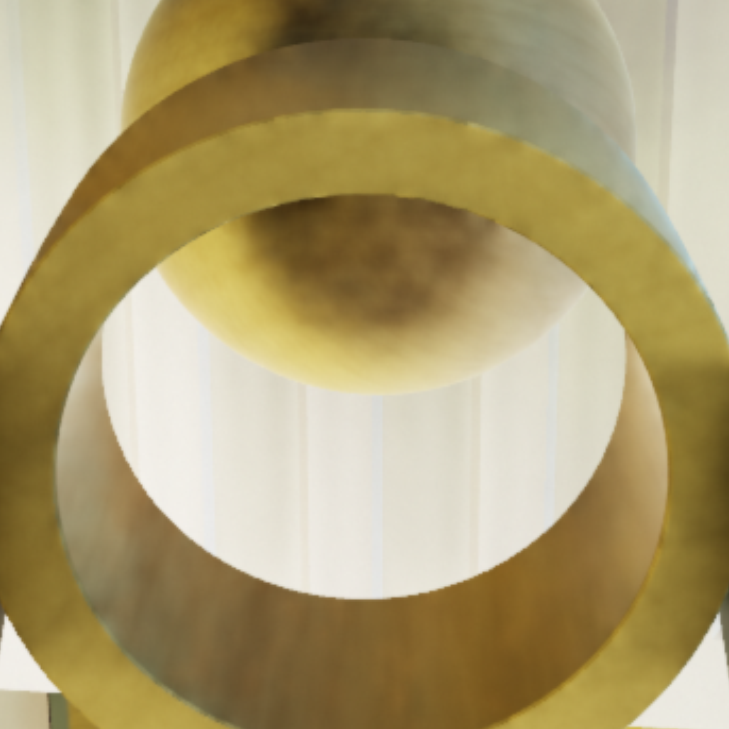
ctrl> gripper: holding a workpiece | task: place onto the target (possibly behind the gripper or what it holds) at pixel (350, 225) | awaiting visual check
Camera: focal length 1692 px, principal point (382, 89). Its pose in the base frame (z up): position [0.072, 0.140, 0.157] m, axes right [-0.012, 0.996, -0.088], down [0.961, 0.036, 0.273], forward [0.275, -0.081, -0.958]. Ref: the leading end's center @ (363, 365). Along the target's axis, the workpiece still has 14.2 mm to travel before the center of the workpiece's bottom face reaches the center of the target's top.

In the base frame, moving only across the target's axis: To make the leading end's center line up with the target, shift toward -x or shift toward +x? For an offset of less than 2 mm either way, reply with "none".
-x
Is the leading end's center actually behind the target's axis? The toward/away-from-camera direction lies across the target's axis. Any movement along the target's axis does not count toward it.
yes
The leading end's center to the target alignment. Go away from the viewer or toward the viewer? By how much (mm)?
toward, 3.0 mm
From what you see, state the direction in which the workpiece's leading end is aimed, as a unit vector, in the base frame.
[0.02, -0.09, -1.00]
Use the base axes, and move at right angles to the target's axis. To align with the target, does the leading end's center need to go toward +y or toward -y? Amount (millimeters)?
-y, 2.3 mm
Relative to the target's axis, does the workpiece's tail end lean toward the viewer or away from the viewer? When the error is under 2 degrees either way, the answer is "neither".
toward
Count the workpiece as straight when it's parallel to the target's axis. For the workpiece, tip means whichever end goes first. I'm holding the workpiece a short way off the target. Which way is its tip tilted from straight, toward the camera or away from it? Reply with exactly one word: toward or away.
away
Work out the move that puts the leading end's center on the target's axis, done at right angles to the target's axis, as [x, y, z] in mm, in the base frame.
[-3.7, -2.3, 0.0]
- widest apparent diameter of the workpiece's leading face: 673 px
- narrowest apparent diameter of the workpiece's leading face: 620 px
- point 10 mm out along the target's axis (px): (334, 281)
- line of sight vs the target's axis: 21 degrees
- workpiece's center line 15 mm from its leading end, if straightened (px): (335, 487)
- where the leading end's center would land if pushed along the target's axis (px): (384, 276)
